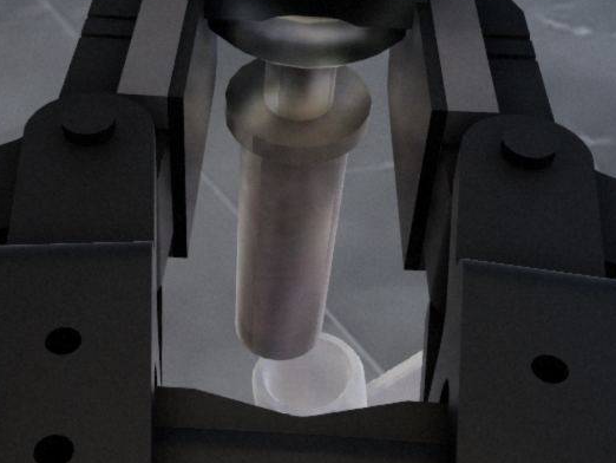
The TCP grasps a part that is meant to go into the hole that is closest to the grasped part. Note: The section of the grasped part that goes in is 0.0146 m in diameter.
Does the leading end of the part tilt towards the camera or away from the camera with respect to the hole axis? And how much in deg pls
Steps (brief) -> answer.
If it were straight, the part would be seen about 40° from end-on
It's seen about 35° from end-on
Its top leans 40 - 35 = 5° towards the camera, so its leading end points away from the camera
Answer: Away, 5°
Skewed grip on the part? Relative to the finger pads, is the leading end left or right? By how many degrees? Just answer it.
Left, 2°
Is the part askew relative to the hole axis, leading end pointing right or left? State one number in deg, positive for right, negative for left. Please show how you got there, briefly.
Leading end at [277, 332]
50 mm back along its center line: [303, 116]
If it were straight, that would be at [243, 98]
The difference has a component of 57.1 px right
At about 7.45 px/mm, that's 57.1 / 7.45 = 7.7 mm
Its top leans asin(7.7 / 50) = 9° that way, so its leading end points left
Answer: -9
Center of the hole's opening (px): [307, 372]
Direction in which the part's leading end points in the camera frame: [-0.05, 0.65, 0.76]
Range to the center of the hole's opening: 18.9 cm
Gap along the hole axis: 12.9 mm
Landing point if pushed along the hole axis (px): [284, 378]
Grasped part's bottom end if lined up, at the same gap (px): [301, 325]
